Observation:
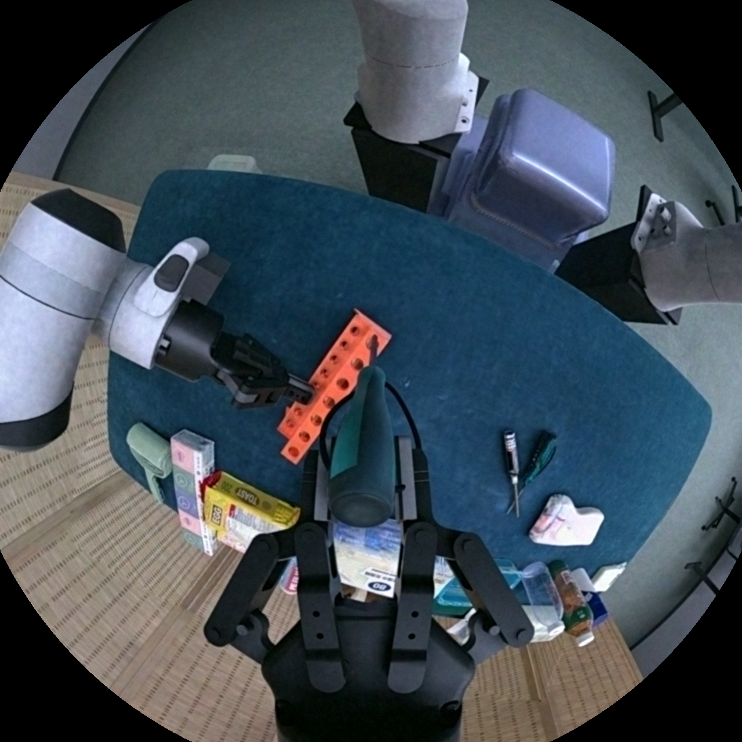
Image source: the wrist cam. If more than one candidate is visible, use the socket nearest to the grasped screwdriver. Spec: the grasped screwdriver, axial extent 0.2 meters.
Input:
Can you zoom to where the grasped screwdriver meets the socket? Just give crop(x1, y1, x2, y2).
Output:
crop(320, 280, 420, 380)
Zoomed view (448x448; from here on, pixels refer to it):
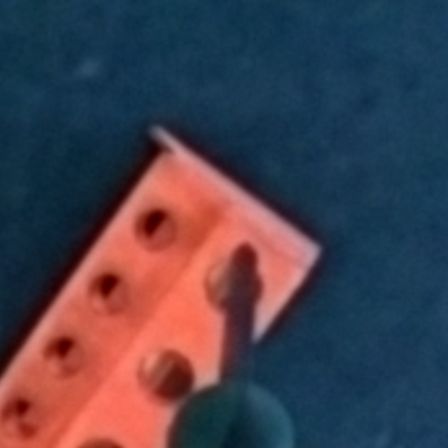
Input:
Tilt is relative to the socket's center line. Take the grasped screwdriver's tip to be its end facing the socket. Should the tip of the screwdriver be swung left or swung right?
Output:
It should be swung right.
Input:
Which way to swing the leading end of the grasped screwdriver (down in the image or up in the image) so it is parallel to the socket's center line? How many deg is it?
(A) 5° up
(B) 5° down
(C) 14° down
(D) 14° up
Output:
C
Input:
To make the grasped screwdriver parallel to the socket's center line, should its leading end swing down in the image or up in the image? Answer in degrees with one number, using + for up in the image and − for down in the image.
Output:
-14
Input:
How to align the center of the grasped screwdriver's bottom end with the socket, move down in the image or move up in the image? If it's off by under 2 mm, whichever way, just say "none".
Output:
down
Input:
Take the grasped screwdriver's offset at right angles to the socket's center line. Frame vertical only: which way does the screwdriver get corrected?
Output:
Toward the bottom
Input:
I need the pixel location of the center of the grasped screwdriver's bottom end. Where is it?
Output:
[245, 245]
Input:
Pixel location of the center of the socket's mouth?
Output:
[233, 287]
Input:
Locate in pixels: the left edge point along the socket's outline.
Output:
[204, 287]
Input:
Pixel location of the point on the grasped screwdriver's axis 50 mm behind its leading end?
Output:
[239, 329]
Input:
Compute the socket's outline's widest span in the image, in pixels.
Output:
57 px
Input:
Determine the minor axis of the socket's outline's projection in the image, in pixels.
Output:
56 px
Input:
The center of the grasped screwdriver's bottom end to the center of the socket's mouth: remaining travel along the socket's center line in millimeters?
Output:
Unclear from nearly end-on: probably 0 to 7 mm. A side view would settle it.
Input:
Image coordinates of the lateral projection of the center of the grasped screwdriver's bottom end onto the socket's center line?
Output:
[231, 288]
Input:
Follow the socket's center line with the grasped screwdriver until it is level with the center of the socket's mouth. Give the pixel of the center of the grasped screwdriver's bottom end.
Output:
[247, 245]
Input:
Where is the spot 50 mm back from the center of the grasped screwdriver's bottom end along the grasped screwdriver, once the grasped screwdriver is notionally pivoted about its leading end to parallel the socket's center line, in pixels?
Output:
[219, 261]
